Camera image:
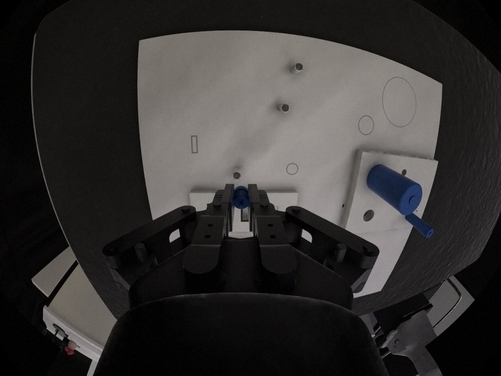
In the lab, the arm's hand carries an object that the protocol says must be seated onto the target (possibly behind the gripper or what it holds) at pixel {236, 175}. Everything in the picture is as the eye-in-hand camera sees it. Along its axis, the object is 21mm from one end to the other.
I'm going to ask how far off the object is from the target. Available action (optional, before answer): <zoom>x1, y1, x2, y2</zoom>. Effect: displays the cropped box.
<zoom>180, 150, 280, 250</zoom>
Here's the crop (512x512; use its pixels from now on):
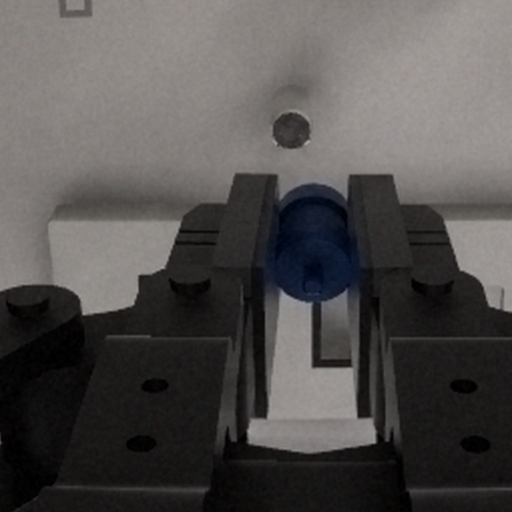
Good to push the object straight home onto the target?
No. Tilt the object's tail end 6.2° to the near side, pivoting on its leading end. Shift the object 3.5 mm left and 5.7 mm to the near side. Then guide it straight on.
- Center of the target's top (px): (291, 130)
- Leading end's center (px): (313, 216)
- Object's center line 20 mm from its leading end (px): (312, 285)
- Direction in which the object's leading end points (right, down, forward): [-0.03, -0.48, 0.88]
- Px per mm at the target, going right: 5.5
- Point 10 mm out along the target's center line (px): (291, 149)
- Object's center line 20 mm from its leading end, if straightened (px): (316, 272)
